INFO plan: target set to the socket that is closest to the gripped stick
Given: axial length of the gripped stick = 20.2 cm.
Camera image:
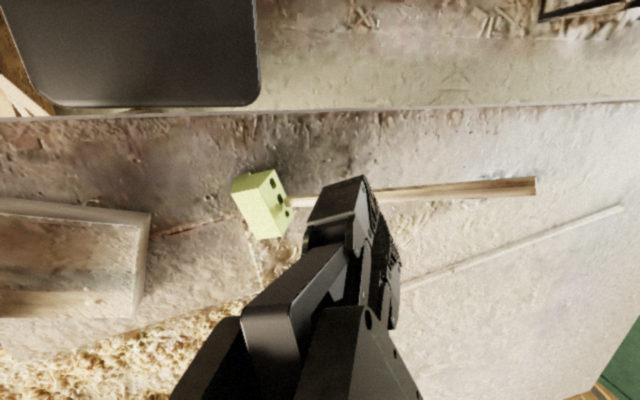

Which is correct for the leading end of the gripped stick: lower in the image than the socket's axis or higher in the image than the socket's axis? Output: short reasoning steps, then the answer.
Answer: Leading end at [287, 202], socket at [280, 199]
Gap along the axis ≈ 6.5 mm
Pushed straight in, it lands at [281, 203]
Its miss has a component of 4.2 px down in the image
Scale that way ≈ 0.95 px/mm
Offset = 4.2 / 0.95 = 4.4 mm
=> Lower
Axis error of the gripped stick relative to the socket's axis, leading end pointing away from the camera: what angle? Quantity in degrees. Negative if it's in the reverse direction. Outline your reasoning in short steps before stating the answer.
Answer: If it were straight, the gripped stick would be seen about 62° from end-on
It's seen about 39° from end-on
Its rear end leans 62 - 39 = 23° towards the camera, so its leading end points away from the camera
=> 23
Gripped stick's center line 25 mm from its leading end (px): [303, 201]
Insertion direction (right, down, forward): [-0.92, 0.17, 0.35]
